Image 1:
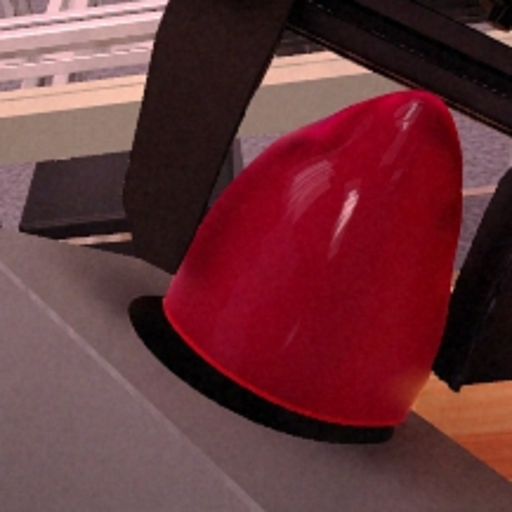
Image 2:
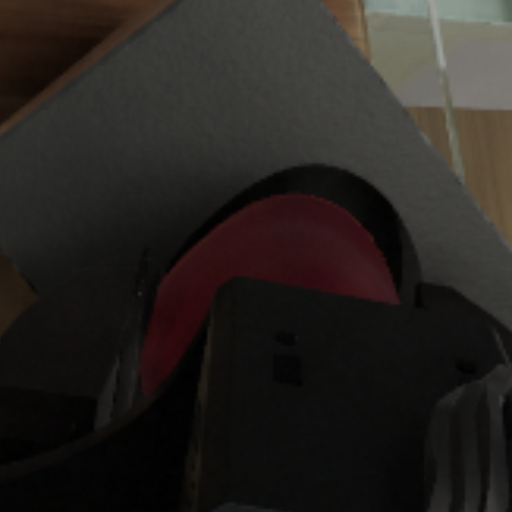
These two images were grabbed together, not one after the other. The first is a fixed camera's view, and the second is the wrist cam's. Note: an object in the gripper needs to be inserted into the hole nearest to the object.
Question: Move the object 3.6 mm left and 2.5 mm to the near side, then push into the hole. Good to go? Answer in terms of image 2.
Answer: No. That move goes the wrong way. Shift the object 3.6 mm right and 2.5 mm to the near side. Then guide it straight in.
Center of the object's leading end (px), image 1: (281, 356)
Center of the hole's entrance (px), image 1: (257, 368)
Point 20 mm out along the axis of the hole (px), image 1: (316, 248)
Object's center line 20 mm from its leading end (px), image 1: (339, 239)
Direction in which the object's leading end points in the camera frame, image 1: [-0.43, 0.89, 0.13]
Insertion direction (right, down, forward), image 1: [-0.42, 0.90, 0.11]
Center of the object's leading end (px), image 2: (278, 325)
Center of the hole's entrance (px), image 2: (298, 302)
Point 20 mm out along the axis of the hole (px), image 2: (306, 345)
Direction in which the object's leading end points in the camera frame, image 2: [-0.08, -0.09, 0.99]
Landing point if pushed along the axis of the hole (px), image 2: (278, 321)
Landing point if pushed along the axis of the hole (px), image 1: (275, 369)
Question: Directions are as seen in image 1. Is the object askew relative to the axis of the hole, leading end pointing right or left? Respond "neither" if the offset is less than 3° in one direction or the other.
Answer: neither
